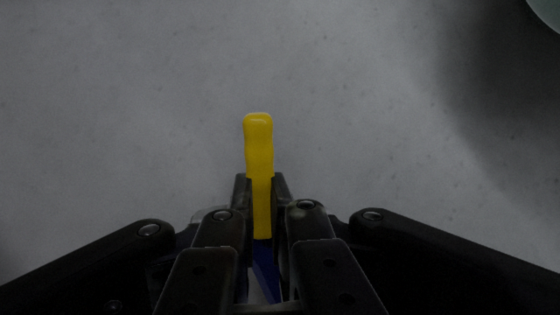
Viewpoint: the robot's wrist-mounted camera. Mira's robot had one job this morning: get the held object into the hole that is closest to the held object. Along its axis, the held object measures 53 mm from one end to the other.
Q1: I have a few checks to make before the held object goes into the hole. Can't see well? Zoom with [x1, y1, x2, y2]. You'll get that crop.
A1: [160, 130, 320, 290]
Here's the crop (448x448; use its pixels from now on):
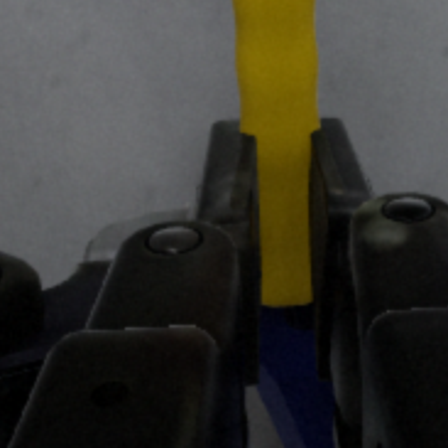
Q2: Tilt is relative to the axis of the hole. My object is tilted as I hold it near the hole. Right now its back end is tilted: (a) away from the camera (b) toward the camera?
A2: a
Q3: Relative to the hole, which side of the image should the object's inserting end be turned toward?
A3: Right
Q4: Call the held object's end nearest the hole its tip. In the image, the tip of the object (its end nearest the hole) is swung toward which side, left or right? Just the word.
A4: left
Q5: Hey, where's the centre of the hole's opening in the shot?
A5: [329, 288]
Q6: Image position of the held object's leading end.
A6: [288, 293]
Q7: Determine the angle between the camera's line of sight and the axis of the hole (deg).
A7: 48°
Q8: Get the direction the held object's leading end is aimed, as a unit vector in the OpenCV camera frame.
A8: [0.03, 0.95, 0.30]
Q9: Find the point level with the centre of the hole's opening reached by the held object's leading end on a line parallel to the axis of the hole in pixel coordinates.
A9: [290, 300]
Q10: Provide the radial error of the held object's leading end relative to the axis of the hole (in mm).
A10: 6.4 mm
